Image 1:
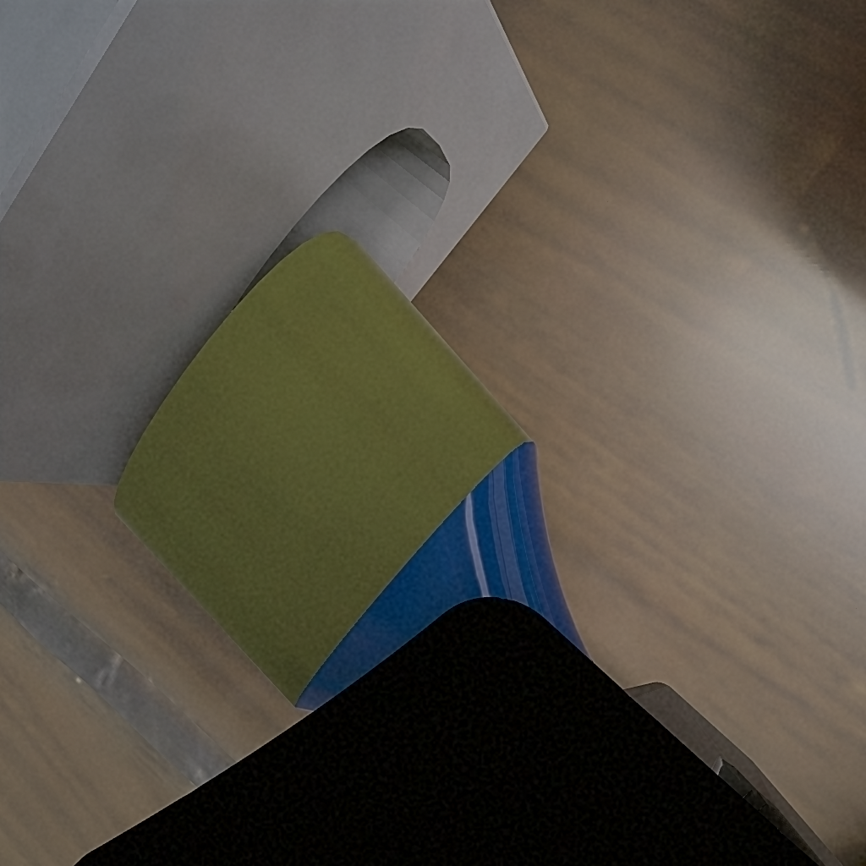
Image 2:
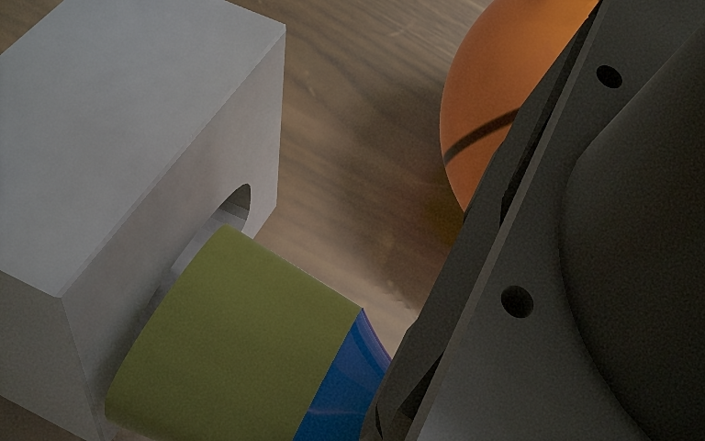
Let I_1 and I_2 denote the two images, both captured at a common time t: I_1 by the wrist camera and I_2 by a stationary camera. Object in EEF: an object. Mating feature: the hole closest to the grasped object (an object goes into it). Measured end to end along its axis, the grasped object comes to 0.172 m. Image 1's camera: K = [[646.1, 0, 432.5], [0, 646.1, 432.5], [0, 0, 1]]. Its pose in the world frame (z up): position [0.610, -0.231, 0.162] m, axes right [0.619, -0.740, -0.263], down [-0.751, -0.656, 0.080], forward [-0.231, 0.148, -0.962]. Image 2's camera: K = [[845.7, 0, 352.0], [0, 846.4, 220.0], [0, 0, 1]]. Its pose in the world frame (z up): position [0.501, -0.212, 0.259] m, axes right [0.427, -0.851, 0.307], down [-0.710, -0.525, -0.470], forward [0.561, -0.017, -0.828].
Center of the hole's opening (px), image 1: [325, 290]
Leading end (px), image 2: [172, 317]
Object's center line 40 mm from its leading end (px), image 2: [329, 393]
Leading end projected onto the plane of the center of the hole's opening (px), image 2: [154, 308]

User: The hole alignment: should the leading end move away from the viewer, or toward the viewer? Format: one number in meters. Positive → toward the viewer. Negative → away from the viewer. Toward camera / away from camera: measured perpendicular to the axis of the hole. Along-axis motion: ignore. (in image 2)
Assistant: -0.0141

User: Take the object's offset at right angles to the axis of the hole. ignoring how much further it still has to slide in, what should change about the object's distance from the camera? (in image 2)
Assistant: make it farther

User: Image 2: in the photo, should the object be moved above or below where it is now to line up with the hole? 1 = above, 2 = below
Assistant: 1

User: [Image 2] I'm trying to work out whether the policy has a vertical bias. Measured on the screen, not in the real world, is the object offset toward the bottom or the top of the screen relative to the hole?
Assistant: Bottom
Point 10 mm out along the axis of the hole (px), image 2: [231, 286]

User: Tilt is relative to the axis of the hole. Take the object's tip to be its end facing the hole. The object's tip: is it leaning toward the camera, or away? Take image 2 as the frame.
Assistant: toward

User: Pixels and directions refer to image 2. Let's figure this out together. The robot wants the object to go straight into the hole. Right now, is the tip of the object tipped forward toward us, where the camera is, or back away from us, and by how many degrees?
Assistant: Forward toward us, 3.9 degrees.
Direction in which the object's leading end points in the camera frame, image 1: [-0.69, -0.64, 0.33]
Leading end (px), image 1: [247, 388]

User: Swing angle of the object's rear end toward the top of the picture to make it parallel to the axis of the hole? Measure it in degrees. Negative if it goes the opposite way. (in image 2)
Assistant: 0.3
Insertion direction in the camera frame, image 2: [-0.90, -0.40, 0.18]
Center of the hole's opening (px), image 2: [196, 269]
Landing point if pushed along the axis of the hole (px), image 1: [230, 368]
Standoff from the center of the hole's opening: 0.0048 m
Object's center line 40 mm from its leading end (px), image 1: [434, 580]

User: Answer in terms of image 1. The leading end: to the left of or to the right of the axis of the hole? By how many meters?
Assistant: Left, 0.0188 m

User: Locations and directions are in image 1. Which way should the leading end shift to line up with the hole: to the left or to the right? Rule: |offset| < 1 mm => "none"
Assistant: Right
